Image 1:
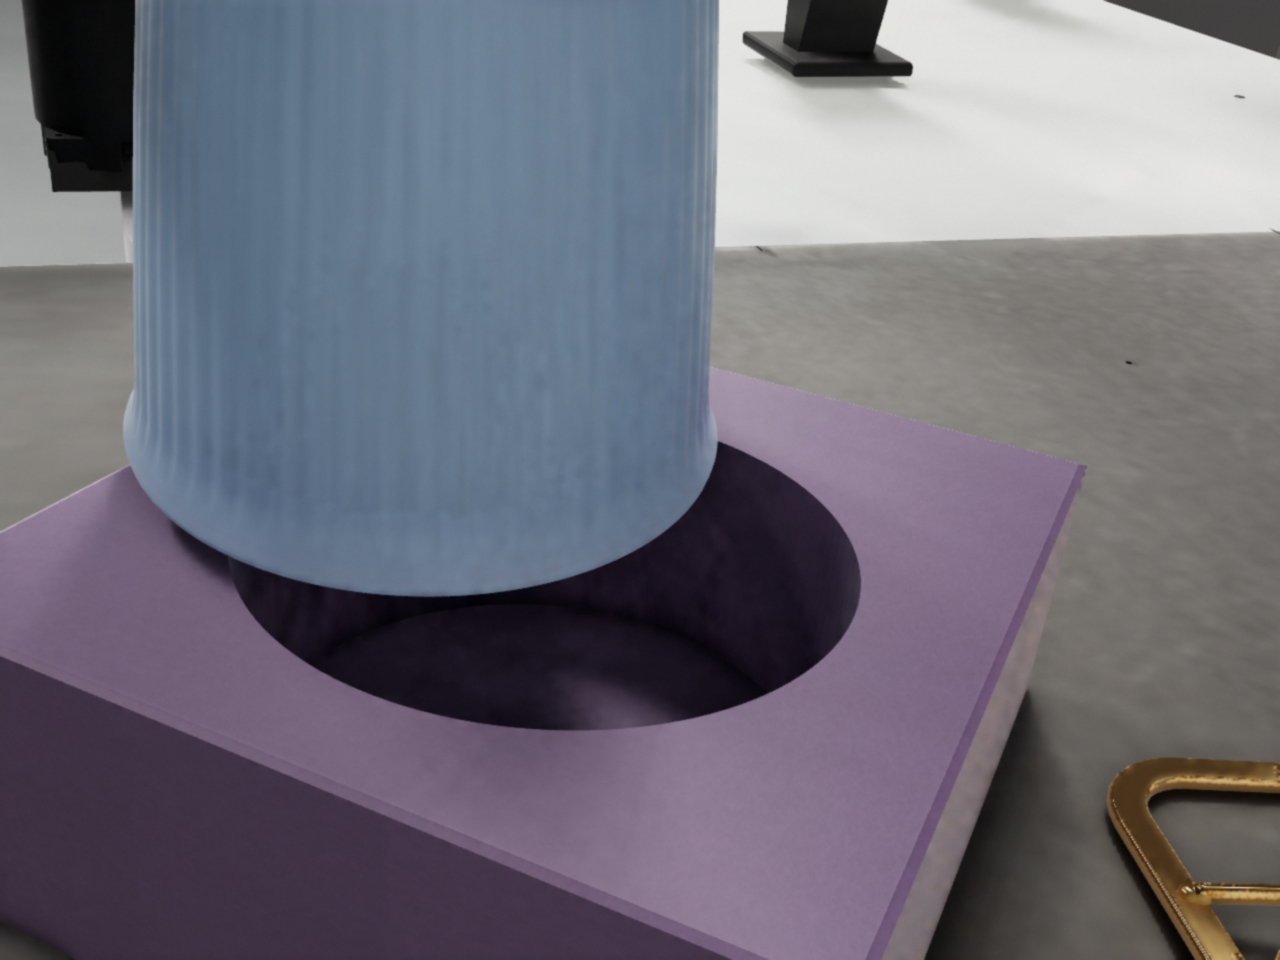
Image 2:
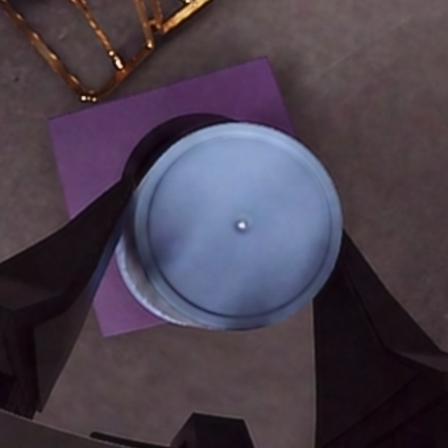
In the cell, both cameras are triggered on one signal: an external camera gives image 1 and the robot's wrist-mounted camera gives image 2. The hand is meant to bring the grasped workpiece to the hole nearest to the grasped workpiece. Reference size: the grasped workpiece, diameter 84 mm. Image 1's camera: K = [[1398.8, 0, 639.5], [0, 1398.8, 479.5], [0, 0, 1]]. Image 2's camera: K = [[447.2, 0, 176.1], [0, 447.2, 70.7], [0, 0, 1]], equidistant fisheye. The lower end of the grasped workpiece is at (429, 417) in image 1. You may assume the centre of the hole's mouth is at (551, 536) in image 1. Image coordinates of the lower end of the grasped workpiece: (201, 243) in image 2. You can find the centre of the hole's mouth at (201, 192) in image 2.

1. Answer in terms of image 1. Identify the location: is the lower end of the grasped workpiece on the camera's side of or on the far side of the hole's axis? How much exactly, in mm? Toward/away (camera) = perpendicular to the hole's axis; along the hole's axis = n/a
19 mm to the far side

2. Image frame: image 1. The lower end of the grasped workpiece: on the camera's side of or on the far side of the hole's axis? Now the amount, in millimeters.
19 mm to the far side

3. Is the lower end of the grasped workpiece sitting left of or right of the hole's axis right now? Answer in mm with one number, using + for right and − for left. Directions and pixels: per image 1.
-18

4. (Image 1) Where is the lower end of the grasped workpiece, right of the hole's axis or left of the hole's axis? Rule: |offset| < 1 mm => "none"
left

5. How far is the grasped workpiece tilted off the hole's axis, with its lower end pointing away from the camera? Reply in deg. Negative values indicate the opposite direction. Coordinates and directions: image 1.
6.4

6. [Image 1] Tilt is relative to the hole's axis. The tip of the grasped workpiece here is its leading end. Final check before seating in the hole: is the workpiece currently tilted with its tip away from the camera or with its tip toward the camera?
It is tilted with its tip 6.4° away from the camera.
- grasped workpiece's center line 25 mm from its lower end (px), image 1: (432, 261)
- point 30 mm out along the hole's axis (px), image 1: (565, 333)
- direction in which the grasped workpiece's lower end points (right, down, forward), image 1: [-0.10, 0.83, 0.56]
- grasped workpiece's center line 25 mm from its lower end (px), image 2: (207, 240)
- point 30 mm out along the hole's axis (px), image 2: (203, 187)
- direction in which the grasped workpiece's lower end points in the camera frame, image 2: [-0.04, 0.41, 0.91]
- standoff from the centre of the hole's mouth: 8 mm
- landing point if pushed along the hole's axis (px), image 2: (201, 242)
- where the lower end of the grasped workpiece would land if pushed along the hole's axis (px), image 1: (428, 467)
